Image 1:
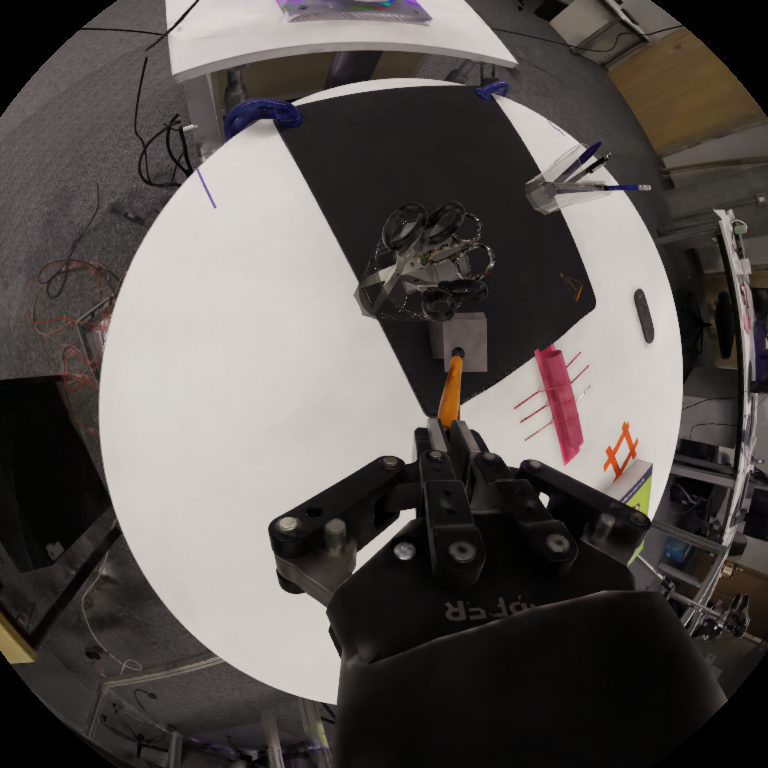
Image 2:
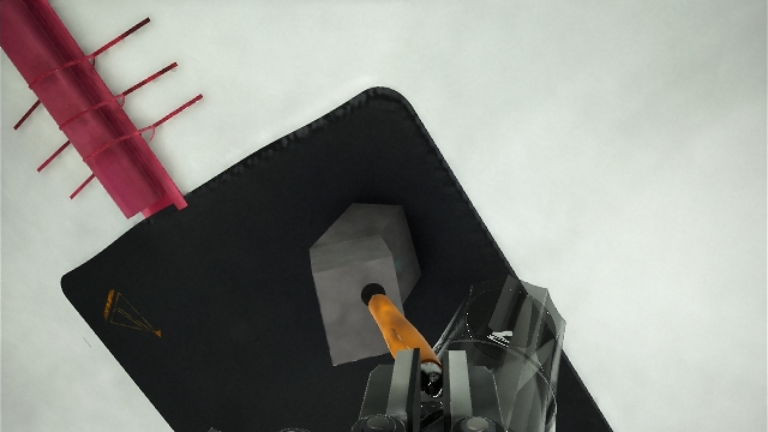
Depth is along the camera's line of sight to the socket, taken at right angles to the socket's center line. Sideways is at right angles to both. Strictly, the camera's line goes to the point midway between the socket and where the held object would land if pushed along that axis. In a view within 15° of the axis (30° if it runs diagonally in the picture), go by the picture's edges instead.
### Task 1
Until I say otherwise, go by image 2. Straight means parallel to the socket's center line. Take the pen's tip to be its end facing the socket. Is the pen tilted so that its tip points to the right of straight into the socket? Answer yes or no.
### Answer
no
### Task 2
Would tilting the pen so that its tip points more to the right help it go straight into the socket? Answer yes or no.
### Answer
yes
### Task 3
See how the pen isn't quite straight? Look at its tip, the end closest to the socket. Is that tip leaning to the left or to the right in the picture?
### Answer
Left
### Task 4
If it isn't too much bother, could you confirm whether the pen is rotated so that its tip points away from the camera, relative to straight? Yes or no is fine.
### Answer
Yes
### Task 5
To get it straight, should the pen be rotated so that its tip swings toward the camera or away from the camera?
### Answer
Toward the camera
